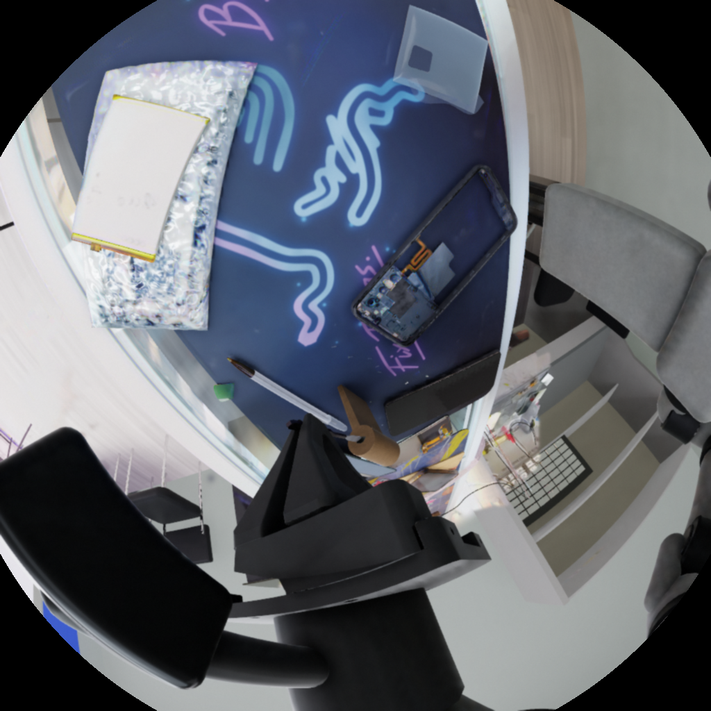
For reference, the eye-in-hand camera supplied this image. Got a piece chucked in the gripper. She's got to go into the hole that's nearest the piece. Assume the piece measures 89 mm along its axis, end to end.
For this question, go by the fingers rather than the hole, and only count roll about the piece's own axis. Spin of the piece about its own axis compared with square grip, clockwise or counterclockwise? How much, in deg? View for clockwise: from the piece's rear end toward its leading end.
Hard to tell from this view: probably between 13° clockwise and 26° counterclockwise. A closer look or another angle would help.
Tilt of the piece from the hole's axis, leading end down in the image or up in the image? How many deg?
Up, 6°
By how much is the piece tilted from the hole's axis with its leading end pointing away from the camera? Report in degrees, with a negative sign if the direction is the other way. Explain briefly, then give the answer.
If it were straight, the piece would be seen about 38° from end-on
It's seen about 23° from end-on
Its rear end leans 38 - 23 = 15° closer to the camera, so its leading end points farther from the camera
Answer: +15
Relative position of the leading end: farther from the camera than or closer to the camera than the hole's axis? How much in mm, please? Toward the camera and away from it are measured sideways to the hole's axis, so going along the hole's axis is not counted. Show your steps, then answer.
Leading end at [359, 439], hole at [360, 439]
Gap along the axis ≈ 9.5 mm
Pushed straight in, it lands at [365, 442]
Its miss has a component of 5.7 px closer to the camera
Scale that way ≈ 0.99 px/mm
Offset = 5.7 / 0.99 = 5.8 mm
Answer: Closer, 5.8 mm
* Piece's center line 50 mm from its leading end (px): [327, 432]
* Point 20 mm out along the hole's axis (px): [346, 432]
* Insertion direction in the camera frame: [0.56, 0.50, 0.67]
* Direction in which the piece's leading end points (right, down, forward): [0.40, 0.35, 0.85]
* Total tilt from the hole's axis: 16°
